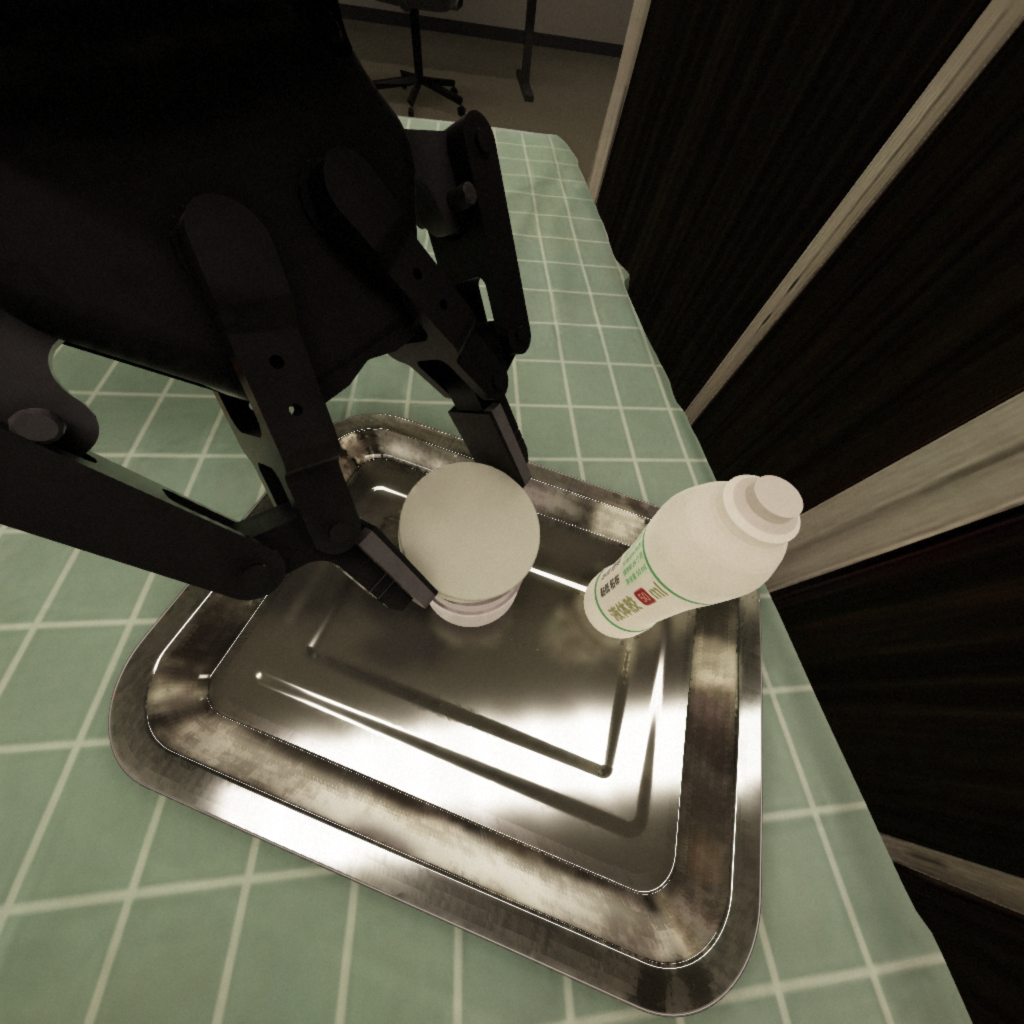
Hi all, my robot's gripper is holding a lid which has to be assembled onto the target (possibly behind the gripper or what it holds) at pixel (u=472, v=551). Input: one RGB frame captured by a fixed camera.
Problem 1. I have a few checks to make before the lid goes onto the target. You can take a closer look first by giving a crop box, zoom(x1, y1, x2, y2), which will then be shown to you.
zoom(390, 460, 610, 680)
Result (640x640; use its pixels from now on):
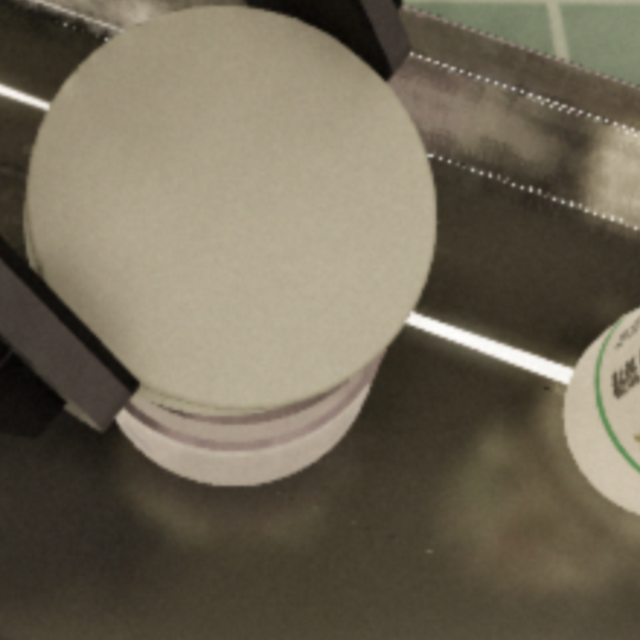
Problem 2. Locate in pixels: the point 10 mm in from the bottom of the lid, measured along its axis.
(242, 198)
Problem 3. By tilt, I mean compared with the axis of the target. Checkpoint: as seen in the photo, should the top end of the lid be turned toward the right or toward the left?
left
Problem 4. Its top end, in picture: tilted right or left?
right
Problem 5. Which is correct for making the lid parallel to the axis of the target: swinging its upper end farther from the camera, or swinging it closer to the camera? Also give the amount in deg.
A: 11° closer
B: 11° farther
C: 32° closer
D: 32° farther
B
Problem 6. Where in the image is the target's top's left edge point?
(75, 268)
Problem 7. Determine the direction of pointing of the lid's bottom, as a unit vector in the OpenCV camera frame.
[-0.31, 0.29, 0.90]
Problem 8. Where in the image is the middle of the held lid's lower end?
(227, 216)
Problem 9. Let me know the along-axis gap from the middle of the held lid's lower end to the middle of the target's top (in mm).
8.7 mm
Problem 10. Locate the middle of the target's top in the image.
(239, 265)
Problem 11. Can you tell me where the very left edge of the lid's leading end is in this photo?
(24, 209)
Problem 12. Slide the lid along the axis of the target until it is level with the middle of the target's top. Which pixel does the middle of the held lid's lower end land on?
(227, 241)
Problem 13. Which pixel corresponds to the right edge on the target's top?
(397, 262)
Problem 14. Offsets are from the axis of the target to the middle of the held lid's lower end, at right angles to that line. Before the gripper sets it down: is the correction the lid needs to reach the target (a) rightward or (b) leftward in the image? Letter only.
a
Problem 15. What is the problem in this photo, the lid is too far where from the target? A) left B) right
A
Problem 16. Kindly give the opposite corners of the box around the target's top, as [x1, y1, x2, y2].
[75, 126, 396, 424]
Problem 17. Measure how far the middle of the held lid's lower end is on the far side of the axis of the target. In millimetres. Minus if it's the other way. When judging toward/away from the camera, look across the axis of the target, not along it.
3.6
